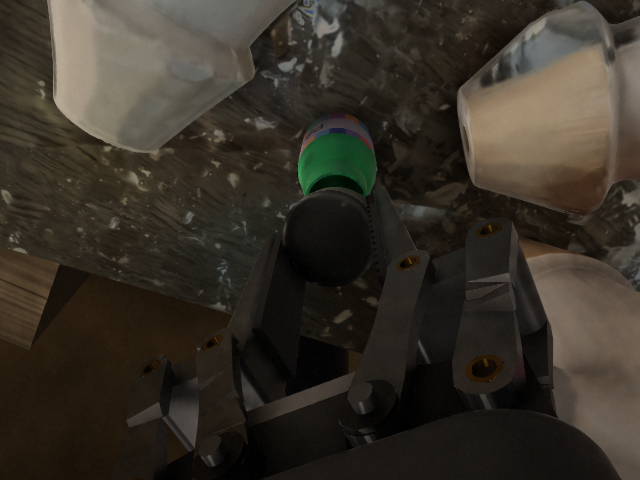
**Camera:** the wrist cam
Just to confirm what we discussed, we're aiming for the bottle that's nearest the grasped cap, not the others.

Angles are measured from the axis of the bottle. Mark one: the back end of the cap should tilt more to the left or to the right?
right
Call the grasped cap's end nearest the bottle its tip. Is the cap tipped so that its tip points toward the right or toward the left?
Its tip points toward the right.
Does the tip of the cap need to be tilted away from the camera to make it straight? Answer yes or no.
no
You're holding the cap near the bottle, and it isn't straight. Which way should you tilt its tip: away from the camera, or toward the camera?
toward
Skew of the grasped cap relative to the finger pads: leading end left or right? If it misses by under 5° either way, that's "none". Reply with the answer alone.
none
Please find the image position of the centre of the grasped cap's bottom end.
(335, 233)
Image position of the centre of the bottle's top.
(336, 202)
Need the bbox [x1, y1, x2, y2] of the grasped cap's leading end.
[291, 187, 381, 277]
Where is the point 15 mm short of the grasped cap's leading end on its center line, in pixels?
(329, 238)
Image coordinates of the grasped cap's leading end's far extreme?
(332, 277)
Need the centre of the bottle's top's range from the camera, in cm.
22.4 cm
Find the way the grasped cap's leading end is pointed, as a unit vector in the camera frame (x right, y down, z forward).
[0.18, -0.15, 0.97]
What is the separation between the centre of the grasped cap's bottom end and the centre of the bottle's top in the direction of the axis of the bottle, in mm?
29.7 mm
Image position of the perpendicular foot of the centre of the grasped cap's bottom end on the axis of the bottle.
(335, 233)
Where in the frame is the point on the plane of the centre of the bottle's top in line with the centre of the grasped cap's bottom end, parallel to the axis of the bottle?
(336, 202)
